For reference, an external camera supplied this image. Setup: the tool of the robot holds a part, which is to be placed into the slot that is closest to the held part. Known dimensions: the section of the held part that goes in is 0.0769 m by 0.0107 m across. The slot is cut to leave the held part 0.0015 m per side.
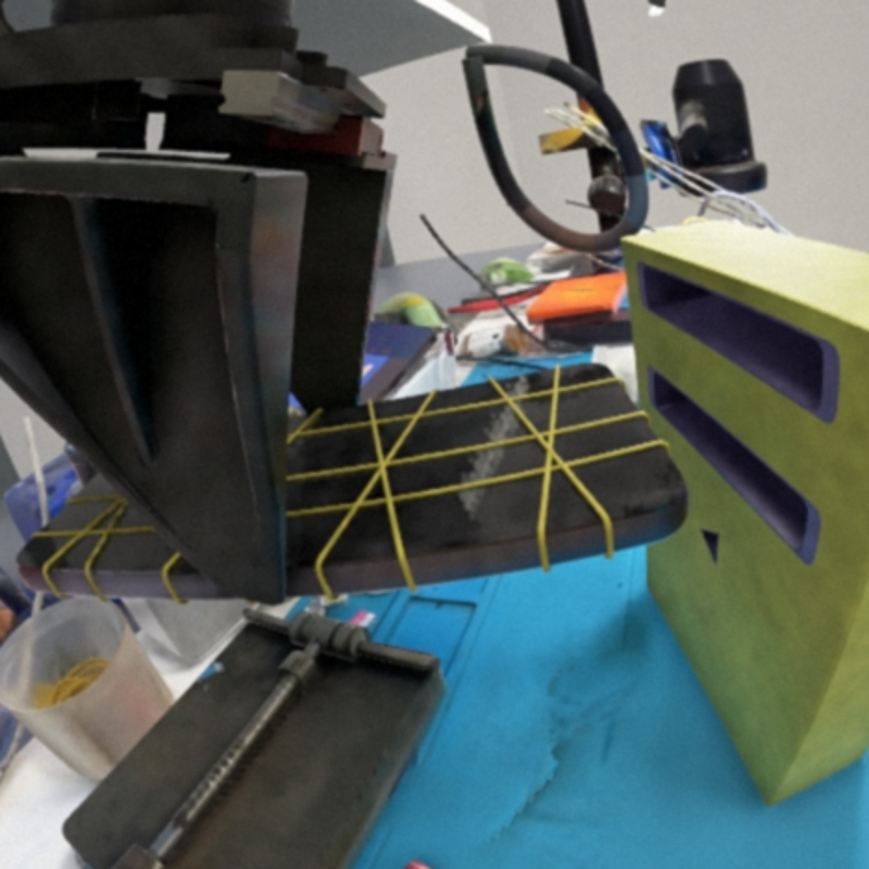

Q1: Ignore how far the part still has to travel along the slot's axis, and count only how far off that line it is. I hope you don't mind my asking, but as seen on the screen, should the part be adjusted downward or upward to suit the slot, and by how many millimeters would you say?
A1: Downward, 10 mm
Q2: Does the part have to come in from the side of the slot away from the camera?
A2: No
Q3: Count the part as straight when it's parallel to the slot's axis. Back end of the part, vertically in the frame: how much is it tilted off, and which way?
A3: 3°, up
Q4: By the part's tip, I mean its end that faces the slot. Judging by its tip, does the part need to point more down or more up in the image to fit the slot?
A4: up
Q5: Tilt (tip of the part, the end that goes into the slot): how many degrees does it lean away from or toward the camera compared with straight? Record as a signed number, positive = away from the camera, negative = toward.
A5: -5°
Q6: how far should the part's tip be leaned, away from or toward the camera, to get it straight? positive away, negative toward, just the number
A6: +5°
